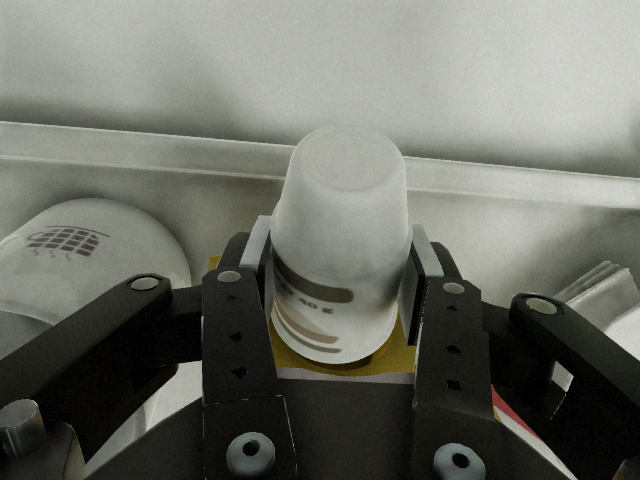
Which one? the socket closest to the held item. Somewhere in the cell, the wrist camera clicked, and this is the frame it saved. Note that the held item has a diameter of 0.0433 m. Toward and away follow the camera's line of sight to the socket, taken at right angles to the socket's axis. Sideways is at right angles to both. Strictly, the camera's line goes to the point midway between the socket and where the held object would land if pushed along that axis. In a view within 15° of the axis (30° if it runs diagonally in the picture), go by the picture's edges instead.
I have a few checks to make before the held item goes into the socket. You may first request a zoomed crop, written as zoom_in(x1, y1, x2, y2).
zoom_in(180, 100, 500, 420)
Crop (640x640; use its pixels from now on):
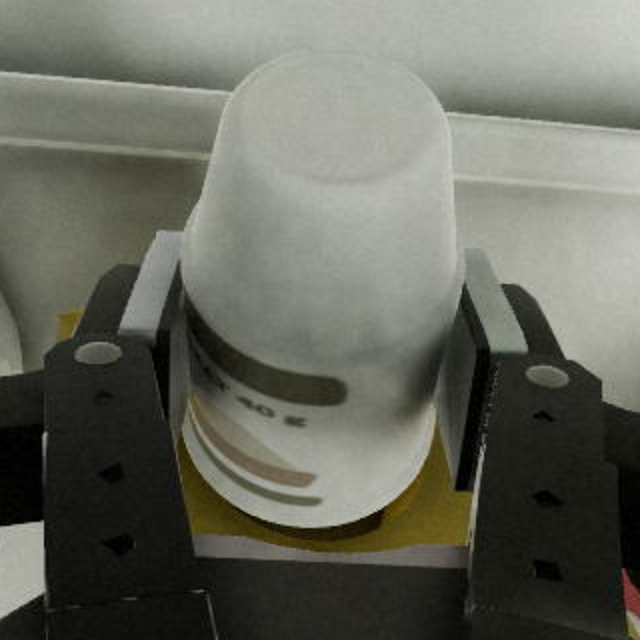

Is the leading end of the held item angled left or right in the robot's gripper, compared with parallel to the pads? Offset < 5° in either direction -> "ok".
ok

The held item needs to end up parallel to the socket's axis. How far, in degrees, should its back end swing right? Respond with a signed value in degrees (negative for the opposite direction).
+11

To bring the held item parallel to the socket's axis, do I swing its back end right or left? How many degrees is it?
11° right

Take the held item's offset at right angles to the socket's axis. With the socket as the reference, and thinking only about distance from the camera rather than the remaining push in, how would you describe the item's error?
Closer to the camera than the target

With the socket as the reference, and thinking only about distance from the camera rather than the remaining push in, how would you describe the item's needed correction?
Further from the camera

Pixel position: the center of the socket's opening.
[310, 418]

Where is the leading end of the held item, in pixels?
[307, 410]

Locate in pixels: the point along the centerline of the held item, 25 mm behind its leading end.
[315, 328]

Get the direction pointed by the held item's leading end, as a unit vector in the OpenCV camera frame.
[-0.03, 0.60, 0.80]

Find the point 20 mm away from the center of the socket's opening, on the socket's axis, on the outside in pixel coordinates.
[341, 364]

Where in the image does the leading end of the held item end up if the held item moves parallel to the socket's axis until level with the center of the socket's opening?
[296, 429]

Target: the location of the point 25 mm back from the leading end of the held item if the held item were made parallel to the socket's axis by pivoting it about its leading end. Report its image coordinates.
[347, 335]

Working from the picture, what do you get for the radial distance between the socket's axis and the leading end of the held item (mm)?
3.6
